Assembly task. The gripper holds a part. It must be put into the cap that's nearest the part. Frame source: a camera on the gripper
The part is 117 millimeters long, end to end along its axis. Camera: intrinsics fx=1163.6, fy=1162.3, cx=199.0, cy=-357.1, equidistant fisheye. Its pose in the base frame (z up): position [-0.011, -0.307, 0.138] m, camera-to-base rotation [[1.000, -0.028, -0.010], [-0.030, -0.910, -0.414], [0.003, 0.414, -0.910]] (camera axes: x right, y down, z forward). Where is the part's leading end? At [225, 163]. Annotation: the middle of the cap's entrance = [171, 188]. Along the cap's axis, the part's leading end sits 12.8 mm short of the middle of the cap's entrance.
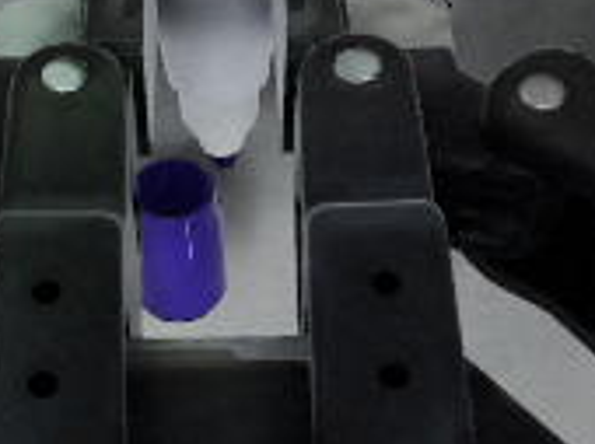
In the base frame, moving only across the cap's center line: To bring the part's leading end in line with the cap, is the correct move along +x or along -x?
-x
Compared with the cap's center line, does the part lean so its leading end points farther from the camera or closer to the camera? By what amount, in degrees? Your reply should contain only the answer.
1.3 degrees farther
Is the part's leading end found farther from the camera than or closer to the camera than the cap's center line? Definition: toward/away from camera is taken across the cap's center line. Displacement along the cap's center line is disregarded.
closer
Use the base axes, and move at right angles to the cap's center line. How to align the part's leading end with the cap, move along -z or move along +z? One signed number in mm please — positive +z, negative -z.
-5.0
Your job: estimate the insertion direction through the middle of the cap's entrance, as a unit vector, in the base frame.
[0.00, -1.00, 0.00]
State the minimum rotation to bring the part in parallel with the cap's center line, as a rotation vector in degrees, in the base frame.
[-1, 0, -1]
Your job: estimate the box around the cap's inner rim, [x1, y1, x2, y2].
[135, 161, 208, 216]
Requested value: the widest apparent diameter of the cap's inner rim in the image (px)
73
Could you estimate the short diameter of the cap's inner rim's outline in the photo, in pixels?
55
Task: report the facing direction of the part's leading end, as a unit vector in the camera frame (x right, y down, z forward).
[0.05, 0.90, 0.44]
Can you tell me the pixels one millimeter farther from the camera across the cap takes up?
4.4
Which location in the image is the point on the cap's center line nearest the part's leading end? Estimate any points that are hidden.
[168, 141]
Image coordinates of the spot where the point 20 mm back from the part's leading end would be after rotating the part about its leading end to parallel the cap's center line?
[223, 79]
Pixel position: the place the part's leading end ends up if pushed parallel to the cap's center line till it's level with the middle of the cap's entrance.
[226, 210]
